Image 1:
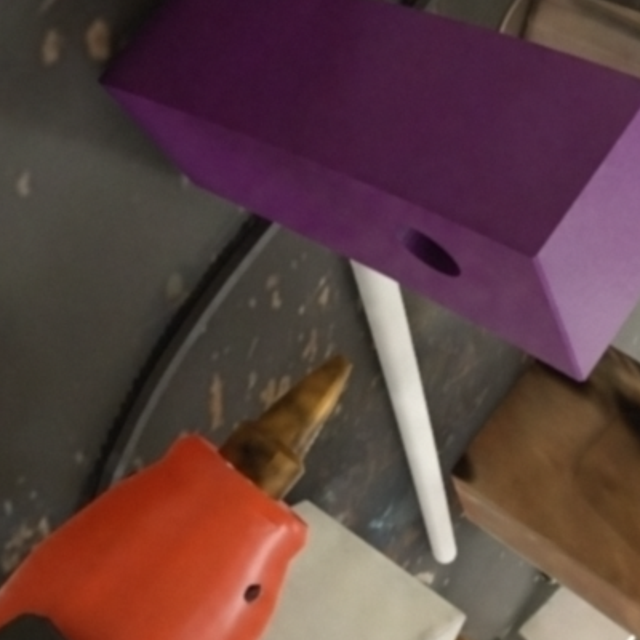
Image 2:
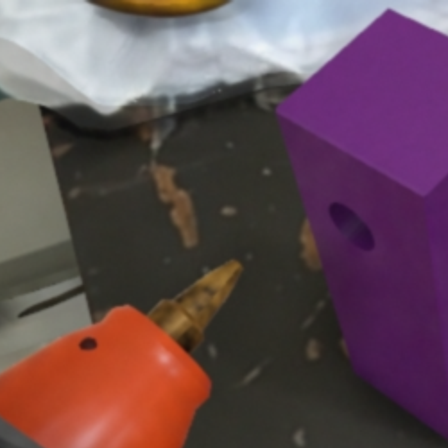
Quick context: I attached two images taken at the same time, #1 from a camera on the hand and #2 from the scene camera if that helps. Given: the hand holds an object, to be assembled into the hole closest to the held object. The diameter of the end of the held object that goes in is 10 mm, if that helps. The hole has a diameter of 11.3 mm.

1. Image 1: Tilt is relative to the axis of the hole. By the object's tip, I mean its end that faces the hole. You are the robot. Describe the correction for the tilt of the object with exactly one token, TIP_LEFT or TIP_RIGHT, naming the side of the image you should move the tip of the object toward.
TIP_LEFT

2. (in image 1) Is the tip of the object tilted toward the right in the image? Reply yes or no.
yes

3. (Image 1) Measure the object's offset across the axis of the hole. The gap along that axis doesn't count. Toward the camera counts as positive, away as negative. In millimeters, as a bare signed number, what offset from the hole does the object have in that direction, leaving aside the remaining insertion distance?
9

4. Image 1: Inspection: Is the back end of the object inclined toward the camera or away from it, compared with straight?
The back end is inclined 2° away from the camera.
